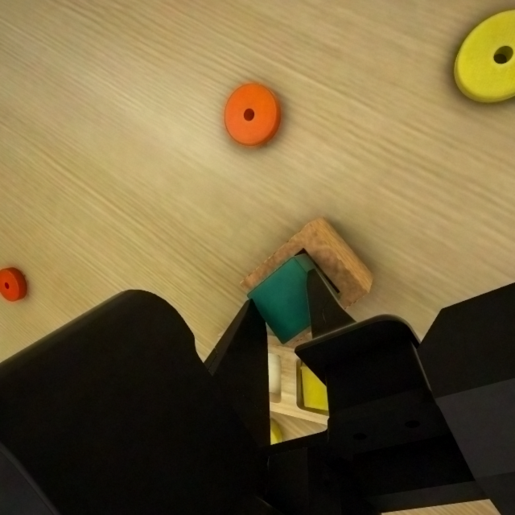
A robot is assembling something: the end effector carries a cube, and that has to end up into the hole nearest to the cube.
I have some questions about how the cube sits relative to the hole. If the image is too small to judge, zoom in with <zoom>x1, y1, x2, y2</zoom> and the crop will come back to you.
<zoom>240, 220, 420, 400</zoom>
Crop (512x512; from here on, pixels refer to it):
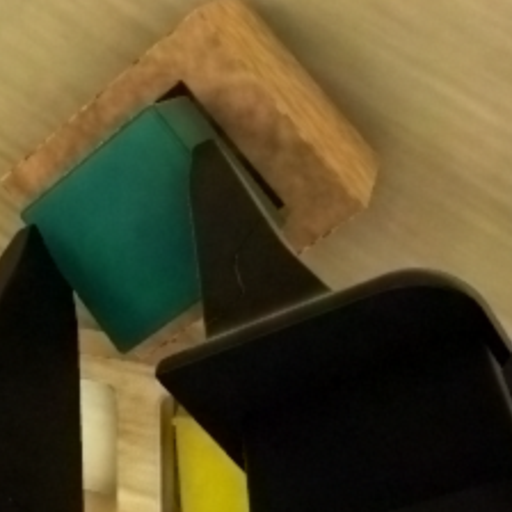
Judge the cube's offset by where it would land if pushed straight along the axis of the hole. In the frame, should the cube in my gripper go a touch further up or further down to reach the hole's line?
up
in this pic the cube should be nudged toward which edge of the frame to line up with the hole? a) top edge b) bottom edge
a
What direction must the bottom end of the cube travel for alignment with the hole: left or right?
Left
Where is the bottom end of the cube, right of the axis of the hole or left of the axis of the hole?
Right
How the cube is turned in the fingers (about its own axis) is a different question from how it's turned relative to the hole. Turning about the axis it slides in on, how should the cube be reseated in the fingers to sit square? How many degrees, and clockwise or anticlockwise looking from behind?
12 degrees clockwise
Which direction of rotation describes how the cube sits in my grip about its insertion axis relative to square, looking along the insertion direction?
Counterclockwise
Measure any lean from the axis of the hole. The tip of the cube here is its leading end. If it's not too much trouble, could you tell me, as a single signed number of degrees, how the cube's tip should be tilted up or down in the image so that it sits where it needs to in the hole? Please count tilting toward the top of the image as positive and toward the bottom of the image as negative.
+7°
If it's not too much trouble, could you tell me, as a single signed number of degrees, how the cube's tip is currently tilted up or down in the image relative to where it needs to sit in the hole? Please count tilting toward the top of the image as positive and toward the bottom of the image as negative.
-7°
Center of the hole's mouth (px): (168, 196)
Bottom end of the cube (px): (172, 207)
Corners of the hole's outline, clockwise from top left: (56, 180), (179, 77), (292, 213), (158, 307)
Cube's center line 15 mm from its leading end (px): (151, 222)
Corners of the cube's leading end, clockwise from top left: (65, 193), (186, 93), (290, 223), (159, 318)
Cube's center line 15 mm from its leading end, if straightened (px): (150, 231)
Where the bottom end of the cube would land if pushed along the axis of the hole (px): (176, 203)
